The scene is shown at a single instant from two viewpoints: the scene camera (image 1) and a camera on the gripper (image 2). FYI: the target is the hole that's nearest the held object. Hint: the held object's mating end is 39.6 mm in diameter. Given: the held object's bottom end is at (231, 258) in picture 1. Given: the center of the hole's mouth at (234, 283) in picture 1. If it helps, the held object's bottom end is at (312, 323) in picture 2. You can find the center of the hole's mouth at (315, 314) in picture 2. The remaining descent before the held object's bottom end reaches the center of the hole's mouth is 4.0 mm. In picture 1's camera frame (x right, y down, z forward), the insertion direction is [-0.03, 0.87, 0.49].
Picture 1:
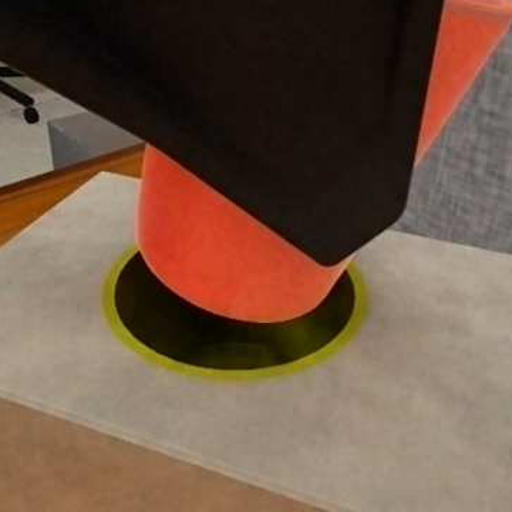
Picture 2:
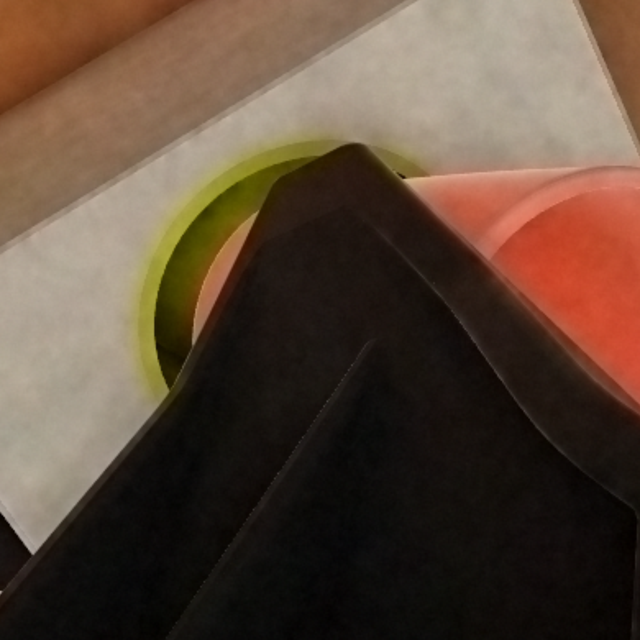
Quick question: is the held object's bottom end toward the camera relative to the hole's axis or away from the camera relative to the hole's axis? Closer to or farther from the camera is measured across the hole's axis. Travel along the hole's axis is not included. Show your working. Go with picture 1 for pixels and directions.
Picture 1: leading end at (231, 258), hole at (234, 283)
Picture 2: leading end at (312, 323), hole at (315, 314)
Let g be the gap along the axis, d the offset away from picture 1's camera, and s the offset to the right in picture 1
s ≈ -0.6 mm
In picture 1 it looks 4.2 mm out along the axis: 0.8 g + 0.6 d = 4.2
In picture 2 it looks 0.6 mm out along the axis: 0.47 g - 0.86 d - 0.17 s = 0.6
Solving: g = 4.0 mm, d = 1.6 mm
Answer: Away
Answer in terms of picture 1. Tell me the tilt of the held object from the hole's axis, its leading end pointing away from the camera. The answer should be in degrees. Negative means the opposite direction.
2
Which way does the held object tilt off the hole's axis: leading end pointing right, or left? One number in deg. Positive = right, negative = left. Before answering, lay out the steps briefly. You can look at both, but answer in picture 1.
Leading end at (231, 258)
10 mm back along its center line: (249, 209)
If it were straight, that would be at (232, 205)
The difference has a component of 17.3 px right
At about 6.28 px/mm, that's 17.3 / 6.28 = 2.8 mm
Its tail end leans asin(2.8 / 10) = 16° that way, so its leading end points left
Answer: -16
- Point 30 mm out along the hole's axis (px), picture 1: (238, 115)
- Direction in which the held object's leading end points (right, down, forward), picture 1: [-0.30, 0.81, 0.50]
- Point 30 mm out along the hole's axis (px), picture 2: (406, 419)
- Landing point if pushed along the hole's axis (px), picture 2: (302, 311)
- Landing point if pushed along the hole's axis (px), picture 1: (230, 277)
